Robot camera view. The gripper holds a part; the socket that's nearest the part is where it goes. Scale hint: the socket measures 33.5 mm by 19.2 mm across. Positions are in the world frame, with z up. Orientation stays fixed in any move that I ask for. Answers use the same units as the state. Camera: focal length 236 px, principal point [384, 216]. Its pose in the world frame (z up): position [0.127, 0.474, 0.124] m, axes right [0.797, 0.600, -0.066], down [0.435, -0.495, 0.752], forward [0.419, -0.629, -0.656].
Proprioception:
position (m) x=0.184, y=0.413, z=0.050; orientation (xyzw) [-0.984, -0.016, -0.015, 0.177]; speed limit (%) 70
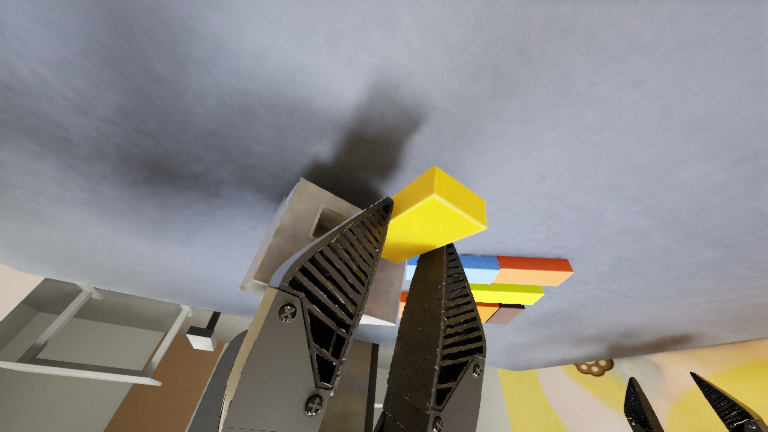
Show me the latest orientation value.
[-0.984, -0.016, -0.015, 0.177]
